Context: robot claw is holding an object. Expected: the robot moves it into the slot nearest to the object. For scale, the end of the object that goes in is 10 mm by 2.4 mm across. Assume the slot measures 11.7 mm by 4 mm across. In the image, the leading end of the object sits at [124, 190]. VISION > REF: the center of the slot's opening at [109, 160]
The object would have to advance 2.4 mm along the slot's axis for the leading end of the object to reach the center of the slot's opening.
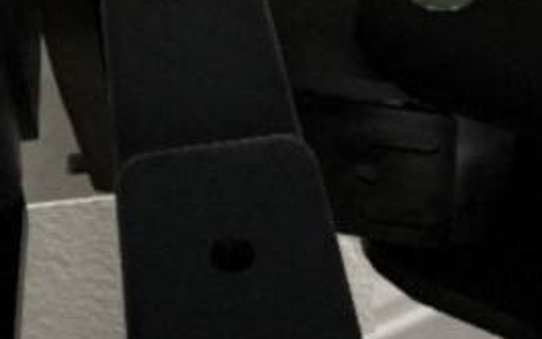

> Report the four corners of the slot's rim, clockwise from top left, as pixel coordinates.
[67, 154], [151, 145], [152, 166], [66, 176]

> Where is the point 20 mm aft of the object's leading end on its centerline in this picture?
[103, 94]

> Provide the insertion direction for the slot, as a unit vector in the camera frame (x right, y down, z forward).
[0.13, 0.81, 0.58]

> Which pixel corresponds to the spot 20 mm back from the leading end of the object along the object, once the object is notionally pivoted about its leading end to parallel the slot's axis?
[101, 77]

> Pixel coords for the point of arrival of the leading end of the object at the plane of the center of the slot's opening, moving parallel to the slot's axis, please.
[127, 203]

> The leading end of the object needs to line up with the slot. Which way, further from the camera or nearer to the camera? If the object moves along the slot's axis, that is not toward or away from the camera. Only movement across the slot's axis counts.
Further

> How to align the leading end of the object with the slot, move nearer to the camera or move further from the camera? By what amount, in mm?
Further, 8 mm

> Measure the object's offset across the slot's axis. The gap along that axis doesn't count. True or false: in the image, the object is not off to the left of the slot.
True

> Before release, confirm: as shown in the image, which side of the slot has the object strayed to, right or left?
Right

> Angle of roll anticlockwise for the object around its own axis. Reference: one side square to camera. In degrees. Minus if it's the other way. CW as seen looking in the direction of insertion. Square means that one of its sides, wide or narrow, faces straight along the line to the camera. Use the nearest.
-18.9

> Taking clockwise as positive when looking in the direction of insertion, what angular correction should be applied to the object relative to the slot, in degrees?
-10.2°

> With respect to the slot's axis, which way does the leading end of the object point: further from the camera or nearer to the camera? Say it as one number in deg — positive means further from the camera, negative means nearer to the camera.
8.2

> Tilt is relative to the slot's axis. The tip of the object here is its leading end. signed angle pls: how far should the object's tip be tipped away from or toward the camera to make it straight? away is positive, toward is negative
-8.2°
